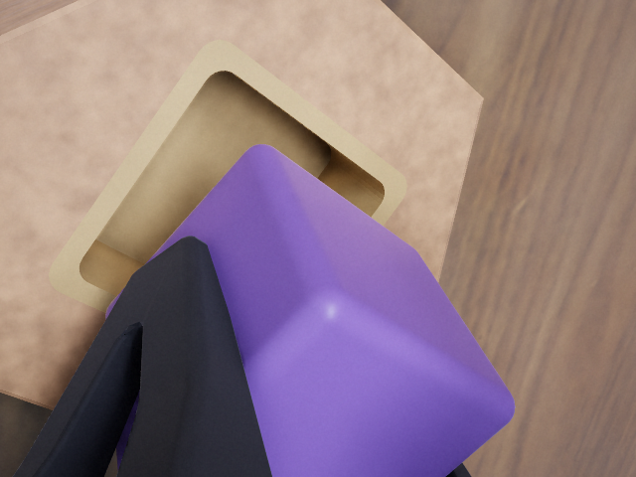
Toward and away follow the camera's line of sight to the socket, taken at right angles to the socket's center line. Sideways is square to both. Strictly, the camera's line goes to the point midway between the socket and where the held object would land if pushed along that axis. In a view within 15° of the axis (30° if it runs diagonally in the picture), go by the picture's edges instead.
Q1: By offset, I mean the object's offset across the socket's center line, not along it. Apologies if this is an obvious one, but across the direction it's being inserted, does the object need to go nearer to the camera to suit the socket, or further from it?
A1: nearer

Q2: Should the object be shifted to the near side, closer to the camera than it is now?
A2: Yes

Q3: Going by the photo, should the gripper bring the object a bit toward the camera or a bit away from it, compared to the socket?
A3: A bit toward the camera, 6.0 mm.

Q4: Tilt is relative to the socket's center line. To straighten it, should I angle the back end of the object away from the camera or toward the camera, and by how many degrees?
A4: Toward the camera, 4 degrees

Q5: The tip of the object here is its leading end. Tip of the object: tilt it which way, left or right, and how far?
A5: 11° to the left
